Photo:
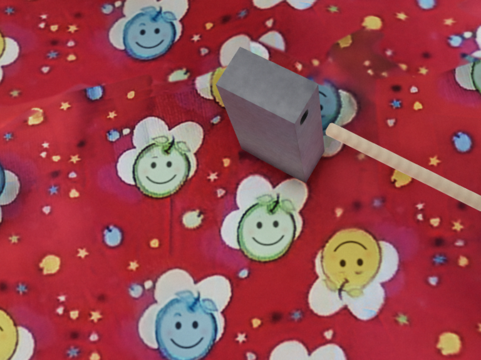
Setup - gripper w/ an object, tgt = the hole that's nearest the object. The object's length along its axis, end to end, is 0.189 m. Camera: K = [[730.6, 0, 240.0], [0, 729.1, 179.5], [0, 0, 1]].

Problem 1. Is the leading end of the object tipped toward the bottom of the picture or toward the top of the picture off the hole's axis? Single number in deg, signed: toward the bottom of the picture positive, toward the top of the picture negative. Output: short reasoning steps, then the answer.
Leading end at (328, 128)
50 mm back along its center line: (452, 189)
If it were straight, that would be at (452, 189)
The difference has a component of 0.0 px toward the bottom of the picture
At about 2.84 px/mm, that's 0.0 / 2.84 = 0.0 mm
Its back end leans asin(0.0 / 50) = 0° that way
Answer: 0
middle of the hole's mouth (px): (304, 117)
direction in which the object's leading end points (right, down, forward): [-0.85, -0.46, 0.26]
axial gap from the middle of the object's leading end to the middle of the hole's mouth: 9.4 mm
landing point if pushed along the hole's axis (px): (305, 117)
